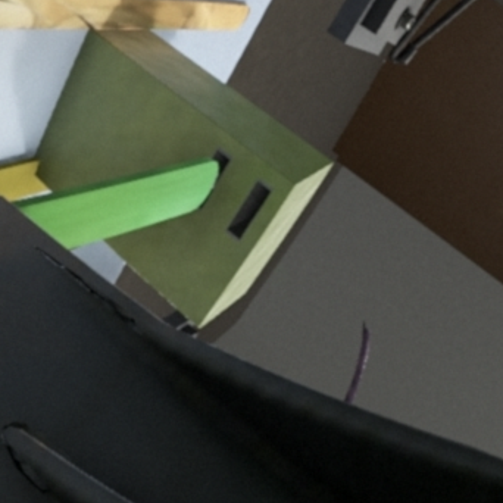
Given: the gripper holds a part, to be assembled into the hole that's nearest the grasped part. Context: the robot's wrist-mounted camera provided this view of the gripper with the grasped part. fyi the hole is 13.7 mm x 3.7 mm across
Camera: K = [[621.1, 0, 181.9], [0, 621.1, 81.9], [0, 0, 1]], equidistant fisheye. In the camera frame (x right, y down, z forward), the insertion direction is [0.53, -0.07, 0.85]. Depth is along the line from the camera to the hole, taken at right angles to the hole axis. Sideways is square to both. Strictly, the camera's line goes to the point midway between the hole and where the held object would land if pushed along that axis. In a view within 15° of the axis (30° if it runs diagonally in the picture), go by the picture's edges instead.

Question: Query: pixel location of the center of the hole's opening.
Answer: (209, 179)
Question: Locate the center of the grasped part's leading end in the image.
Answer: (210, 180)
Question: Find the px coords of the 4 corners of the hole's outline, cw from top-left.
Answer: (217, 149), (230, 159), (201, 208), (189, 198)
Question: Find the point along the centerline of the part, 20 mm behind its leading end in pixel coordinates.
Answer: (150, 197)
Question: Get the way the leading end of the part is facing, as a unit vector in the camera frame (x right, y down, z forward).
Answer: [0.57, -0.02, 0.82]
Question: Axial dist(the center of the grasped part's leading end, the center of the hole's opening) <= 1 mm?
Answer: no
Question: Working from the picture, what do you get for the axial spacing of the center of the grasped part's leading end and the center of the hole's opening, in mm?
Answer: 4.5
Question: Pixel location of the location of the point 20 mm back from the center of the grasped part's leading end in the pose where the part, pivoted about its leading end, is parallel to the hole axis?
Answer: (155, 203)
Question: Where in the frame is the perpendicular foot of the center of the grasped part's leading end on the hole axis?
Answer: (198, 183)
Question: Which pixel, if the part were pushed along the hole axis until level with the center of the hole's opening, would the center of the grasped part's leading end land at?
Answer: (220, 176)
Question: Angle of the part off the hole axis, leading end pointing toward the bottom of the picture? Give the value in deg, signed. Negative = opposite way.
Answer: 4
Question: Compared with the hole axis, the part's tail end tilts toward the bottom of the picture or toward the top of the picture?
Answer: up
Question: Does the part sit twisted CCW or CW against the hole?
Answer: It sits twisted 7° CCW.
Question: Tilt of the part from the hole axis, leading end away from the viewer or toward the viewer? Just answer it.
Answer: toward
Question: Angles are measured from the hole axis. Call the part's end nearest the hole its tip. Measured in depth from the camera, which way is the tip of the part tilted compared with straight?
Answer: Toward the camera
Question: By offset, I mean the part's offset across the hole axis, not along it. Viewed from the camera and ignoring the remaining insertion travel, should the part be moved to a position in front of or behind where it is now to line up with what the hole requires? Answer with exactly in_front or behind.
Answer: behind
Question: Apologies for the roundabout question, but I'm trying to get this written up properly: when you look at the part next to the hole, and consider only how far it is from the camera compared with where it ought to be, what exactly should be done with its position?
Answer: Move it farther from the camera
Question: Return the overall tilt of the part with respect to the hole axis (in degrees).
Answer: 4
